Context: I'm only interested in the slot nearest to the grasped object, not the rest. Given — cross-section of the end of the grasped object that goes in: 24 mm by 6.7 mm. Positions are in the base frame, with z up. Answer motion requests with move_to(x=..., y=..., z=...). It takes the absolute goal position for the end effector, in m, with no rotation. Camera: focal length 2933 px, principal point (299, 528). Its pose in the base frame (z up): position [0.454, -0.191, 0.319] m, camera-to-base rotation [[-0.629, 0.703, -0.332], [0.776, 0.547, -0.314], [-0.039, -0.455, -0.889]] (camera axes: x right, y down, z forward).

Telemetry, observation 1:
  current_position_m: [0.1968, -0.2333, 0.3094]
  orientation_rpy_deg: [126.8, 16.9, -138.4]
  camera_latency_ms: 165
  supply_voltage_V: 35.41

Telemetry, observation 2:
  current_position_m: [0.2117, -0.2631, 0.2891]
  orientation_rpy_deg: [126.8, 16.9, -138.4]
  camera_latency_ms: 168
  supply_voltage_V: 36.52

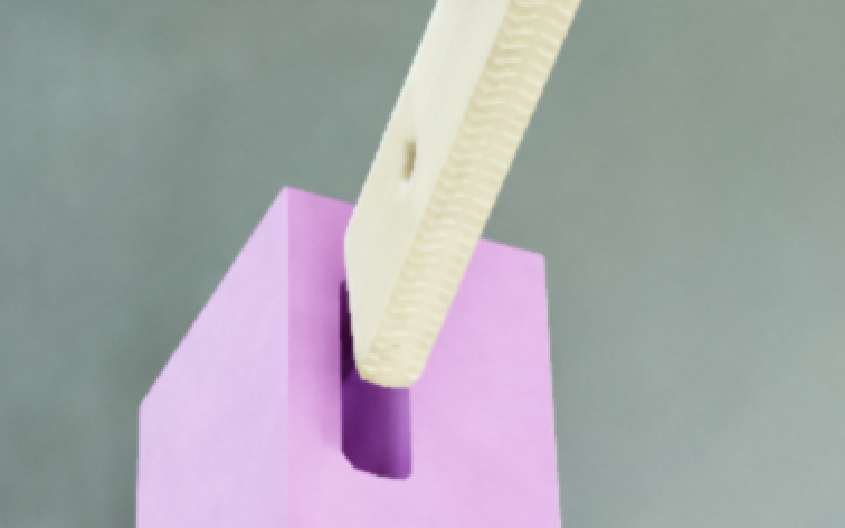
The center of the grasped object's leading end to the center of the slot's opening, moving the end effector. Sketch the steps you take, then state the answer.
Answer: Now at [0.2117, -0.2631, 0.2891]
Move by [0.0010, 0.0008, -0.0093]
x: 0.2117 + 0.0010 = 0.2127
y: -0.2631 + 0.0008 = -0.2623
z: 0.2891 - 0.0093 = 0.2798
Final answer: move_to(x=0.2127, y=-0.2623, z=0.2798)
